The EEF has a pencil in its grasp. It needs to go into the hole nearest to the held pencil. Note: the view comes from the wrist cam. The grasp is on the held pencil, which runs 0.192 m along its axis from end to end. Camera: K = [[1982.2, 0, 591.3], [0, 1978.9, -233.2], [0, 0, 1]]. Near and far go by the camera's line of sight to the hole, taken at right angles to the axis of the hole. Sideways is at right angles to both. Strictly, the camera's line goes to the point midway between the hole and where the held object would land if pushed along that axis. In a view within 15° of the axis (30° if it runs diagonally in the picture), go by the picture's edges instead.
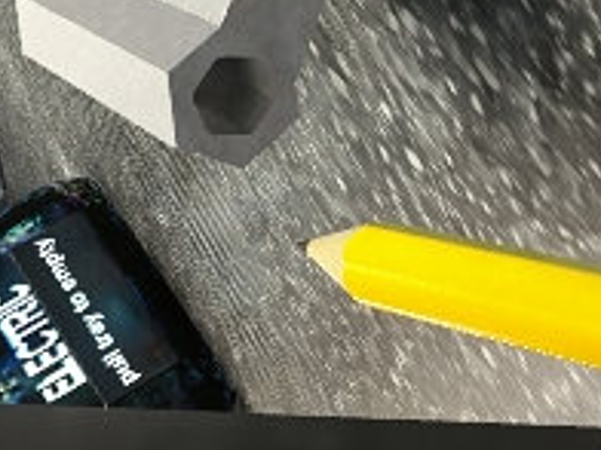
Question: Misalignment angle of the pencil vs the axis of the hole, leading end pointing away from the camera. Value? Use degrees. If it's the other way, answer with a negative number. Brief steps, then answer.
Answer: If it were straight, the pencil would be seen about 27° from end-on
It's seen about 30° from end-on
Its rear end leans 30 - 27 = 3° farther from the camera, so its leading end points closer to the camera
Answer: -3
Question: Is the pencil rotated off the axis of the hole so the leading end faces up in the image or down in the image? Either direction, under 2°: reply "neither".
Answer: down
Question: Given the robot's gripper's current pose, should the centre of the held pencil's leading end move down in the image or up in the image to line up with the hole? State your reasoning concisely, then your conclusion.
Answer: Leading end at (298, 244), hole at (234, 95)
Gap along the axis ≈ 25.0 mm
Pushed straight in, it lands at (204, 183)
Its miss has a component of 90.9 px down in the image
Scale that way ≈ 10.06 px/mm
Offset = 90.9 / 10.06 = 9.0 mm
Answer: up
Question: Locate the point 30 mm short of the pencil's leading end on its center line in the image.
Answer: (484, 288)
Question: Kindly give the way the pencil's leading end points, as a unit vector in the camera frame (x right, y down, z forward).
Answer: [-0.61, 0.07, 0.79]
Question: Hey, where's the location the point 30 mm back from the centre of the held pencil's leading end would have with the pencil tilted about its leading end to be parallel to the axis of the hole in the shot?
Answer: (444, 339)
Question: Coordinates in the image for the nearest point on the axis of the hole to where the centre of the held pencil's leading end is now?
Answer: (331, 145)
